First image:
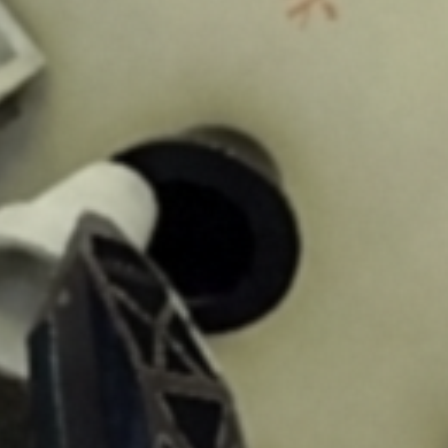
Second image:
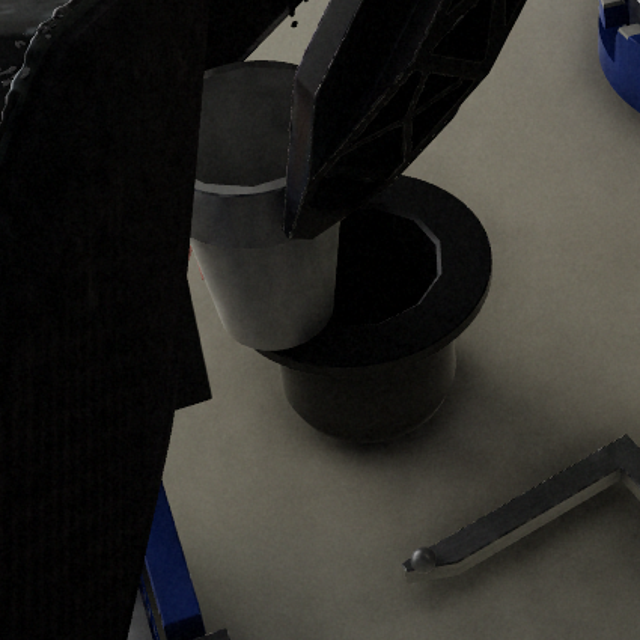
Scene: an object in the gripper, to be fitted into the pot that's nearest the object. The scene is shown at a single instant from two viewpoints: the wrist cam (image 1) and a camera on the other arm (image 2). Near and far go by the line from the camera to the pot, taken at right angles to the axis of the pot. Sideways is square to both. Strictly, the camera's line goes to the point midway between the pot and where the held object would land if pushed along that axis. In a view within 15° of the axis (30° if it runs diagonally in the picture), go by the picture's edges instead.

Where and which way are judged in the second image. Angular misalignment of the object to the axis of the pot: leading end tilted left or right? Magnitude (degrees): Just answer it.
0 deg
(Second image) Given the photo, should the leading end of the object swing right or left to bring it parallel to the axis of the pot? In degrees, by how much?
0 deg
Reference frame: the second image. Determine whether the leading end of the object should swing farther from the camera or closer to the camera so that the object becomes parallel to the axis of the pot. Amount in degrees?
1 deg closer
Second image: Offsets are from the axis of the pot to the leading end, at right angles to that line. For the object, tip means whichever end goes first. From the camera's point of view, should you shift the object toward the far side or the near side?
The far side
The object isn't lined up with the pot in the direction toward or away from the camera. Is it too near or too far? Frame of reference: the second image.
Too near
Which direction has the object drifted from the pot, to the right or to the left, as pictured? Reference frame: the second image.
It has drifted to the left.
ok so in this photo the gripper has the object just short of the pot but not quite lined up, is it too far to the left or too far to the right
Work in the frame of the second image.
too far to the left
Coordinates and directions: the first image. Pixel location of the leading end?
[112, 204]
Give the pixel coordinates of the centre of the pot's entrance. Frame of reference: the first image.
[184, 244]
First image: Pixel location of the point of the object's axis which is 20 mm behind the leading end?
[76, 249]
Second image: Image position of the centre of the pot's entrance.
[356, 262]
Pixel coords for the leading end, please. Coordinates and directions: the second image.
[277, 308]
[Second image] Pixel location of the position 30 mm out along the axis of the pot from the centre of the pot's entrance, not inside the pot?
[341, 140]
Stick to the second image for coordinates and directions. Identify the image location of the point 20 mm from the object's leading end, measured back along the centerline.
[265, 229]
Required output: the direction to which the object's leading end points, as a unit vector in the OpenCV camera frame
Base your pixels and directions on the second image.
[0.00, 0.76, 0.65]
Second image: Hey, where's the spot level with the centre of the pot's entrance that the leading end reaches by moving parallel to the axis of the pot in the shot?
[278, 312]
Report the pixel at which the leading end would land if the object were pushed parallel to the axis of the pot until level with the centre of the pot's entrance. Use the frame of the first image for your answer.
[114, 201]
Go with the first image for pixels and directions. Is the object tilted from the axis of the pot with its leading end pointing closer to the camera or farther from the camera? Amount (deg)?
1 deg closer
